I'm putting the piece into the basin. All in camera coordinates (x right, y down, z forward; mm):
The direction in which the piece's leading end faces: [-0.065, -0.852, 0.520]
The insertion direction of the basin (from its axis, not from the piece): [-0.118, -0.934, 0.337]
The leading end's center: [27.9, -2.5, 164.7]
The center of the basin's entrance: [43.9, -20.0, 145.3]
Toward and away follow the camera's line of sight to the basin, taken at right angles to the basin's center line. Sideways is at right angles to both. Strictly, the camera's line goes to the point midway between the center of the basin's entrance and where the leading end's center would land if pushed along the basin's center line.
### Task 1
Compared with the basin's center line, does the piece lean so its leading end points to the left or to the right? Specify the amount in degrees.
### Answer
Left, 1°
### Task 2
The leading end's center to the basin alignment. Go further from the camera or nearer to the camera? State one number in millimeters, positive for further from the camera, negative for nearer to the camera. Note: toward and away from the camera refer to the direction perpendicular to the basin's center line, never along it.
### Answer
-18.2
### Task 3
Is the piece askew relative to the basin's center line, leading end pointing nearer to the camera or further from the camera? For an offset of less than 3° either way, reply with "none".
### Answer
Further
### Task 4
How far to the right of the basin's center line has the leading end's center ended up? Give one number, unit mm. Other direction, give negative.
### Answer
-23.3
